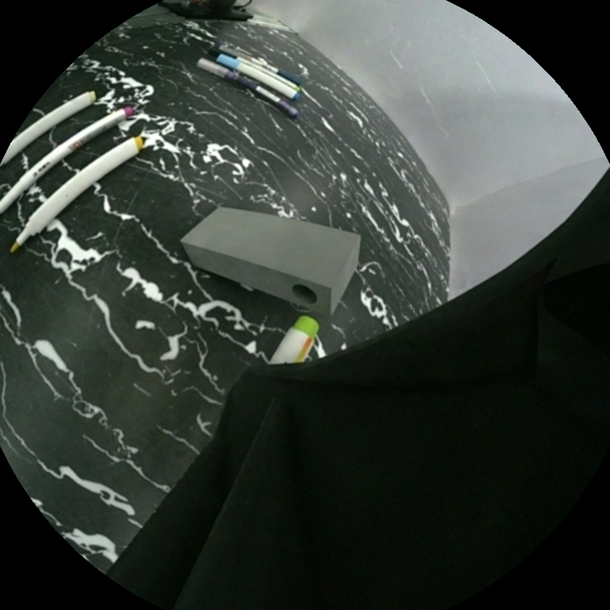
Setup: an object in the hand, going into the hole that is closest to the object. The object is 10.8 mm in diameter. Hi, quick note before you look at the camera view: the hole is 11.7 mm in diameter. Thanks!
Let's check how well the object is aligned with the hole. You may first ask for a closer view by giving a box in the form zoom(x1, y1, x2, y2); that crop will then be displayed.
zoom(250, 270, 360, 380)
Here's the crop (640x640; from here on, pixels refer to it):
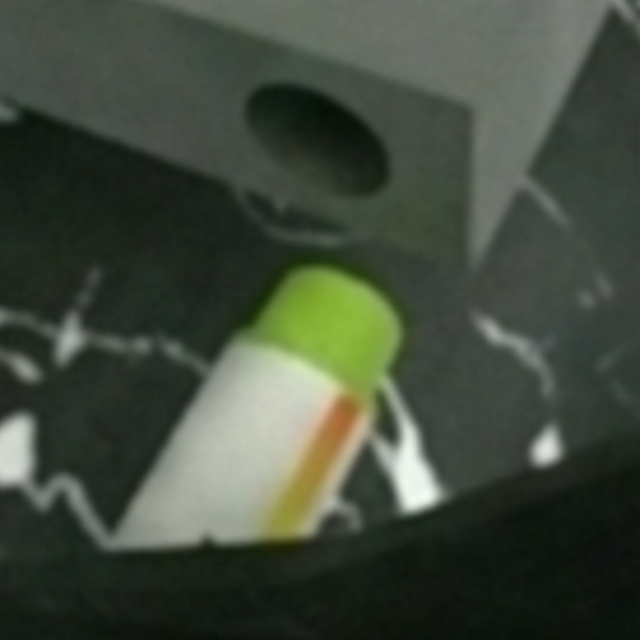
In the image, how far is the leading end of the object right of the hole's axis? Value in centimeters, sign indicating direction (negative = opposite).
+0.8
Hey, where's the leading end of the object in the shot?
(344, 306)
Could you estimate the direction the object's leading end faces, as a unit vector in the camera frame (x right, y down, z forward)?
[0.45, -0.74, 0.50]
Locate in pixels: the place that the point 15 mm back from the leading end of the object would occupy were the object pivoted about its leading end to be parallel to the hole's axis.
(240, 486)
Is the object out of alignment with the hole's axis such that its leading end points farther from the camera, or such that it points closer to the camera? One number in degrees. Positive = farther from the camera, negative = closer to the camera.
0
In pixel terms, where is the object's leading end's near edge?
(362, 281)
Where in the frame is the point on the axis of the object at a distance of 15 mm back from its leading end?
(242, 487)
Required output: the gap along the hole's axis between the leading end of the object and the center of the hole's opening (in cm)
0.9 cm
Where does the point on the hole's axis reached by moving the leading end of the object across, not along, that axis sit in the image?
(253, 241)
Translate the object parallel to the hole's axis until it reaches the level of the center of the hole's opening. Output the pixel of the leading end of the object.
(403, 204)
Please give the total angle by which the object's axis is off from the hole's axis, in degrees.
1°
